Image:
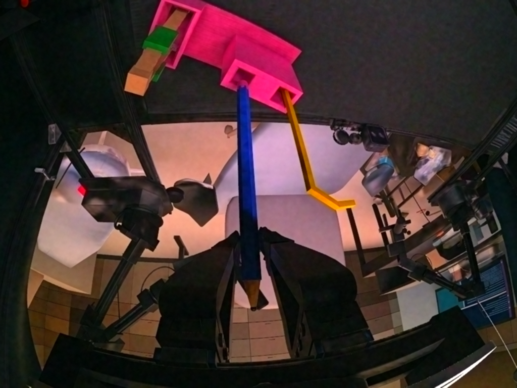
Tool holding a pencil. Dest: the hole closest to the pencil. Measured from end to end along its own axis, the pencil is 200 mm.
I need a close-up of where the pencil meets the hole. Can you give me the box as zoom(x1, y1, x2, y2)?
zoom(180, 20, 280, 120)
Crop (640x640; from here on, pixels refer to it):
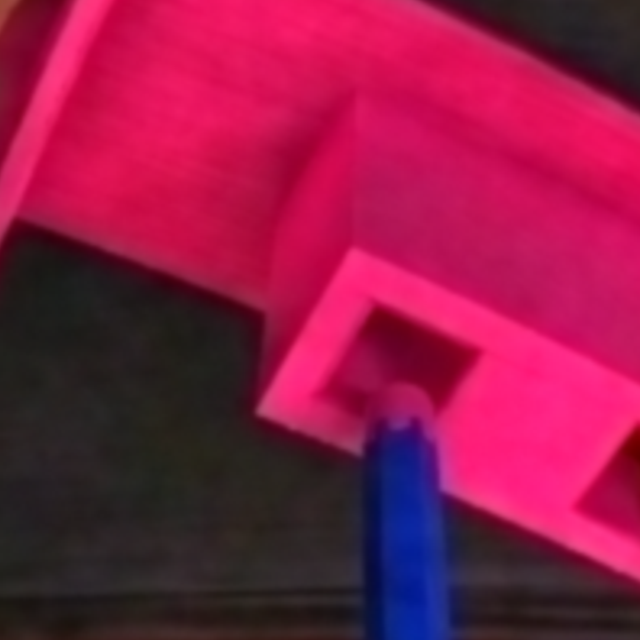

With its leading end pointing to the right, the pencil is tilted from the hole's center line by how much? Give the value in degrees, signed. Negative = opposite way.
0

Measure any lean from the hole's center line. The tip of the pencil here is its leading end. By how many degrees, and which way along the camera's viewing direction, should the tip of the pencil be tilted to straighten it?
4° away from the camera

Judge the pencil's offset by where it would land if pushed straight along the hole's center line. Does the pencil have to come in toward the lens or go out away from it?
in
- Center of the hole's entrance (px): [396, 373]
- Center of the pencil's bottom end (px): [398, 406]
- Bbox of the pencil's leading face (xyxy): [365, 379, 432, 432]
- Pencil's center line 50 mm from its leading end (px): [406, 613]
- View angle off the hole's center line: 28°
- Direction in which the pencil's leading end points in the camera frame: [-0.07, -0.88, 0.48]
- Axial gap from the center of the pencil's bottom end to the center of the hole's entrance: 8 mm
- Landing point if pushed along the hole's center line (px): [397, 383]
